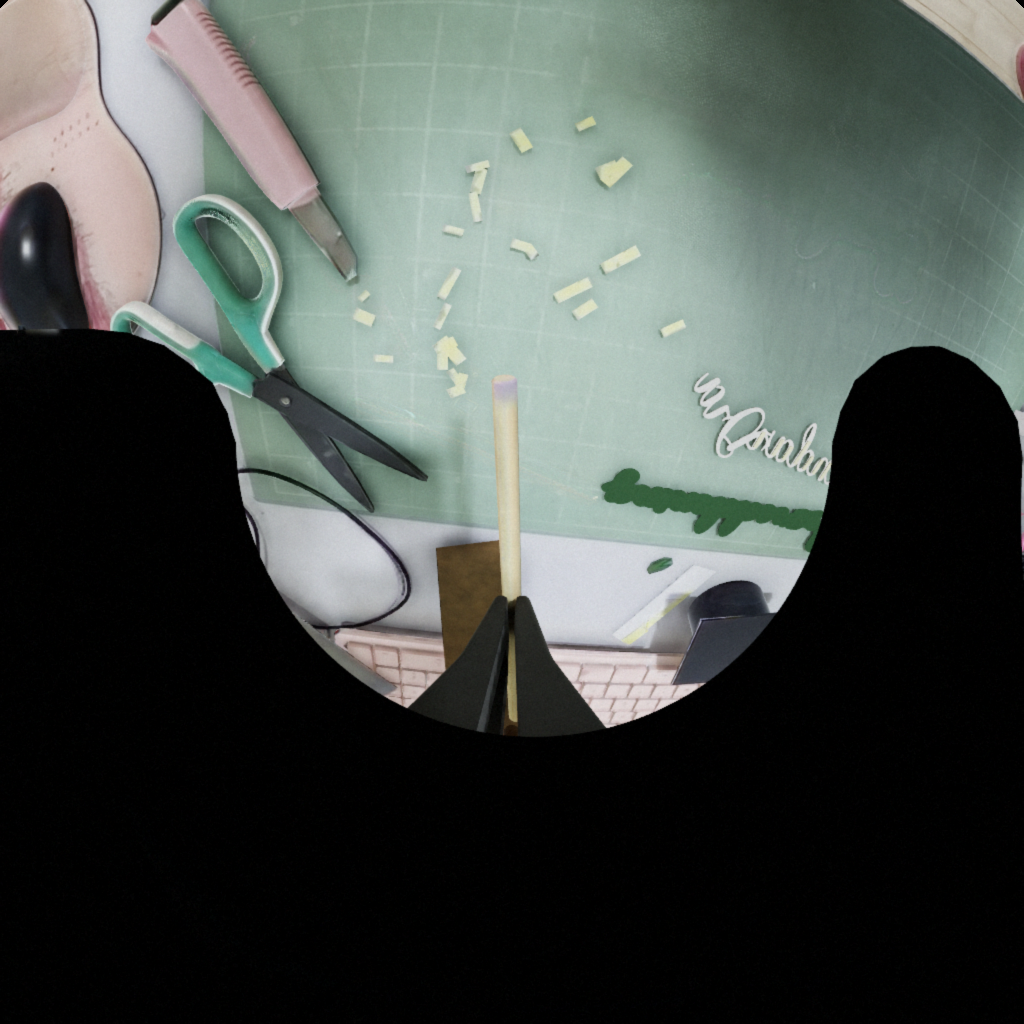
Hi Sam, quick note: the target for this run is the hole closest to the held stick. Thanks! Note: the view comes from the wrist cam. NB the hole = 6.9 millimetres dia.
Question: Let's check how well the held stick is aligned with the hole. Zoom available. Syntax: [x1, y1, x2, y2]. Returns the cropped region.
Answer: [470, 680, 570, 780]
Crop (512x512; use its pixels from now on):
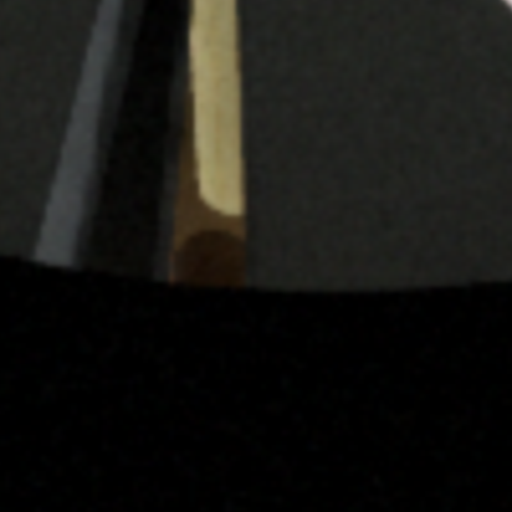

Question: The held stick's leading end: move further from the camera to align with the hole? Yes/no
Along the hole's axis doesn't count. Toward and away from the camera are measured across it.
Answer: yes

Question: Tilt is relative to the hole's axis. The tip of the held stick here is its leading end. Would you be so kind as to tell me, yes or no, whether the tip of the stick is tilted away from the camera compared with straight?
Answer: No

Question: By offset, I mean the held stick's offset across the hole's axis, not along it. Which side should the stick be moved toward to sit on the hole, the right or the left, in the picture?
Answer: left

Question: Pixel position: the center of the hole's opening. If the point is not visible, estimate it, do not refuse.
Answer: [214, 269]

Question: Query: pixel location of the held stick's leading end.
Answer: [236, 187]

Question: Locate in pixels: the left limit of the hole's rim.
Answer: [169, 271]

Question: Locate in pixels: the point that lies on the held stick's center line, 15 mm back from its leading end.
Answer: [232, 74]

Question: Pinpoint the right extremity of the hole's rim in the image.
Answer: [258, 266]

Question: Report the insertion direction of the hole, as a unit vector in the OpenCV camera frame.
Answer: [0.02, 0.75, 0.67]

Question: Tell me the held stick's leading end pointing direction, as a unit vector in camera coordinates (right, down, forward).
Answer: [0.03, 0.82, 0.57]

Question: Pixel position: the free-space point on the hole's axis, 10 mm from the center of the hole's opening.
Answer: [210, 219]

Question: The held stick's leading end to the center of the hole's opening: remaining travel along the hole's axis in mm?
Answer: 20 mm

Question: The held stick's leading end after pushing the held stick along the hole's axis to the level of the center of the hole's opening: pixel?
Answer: [240, 288]
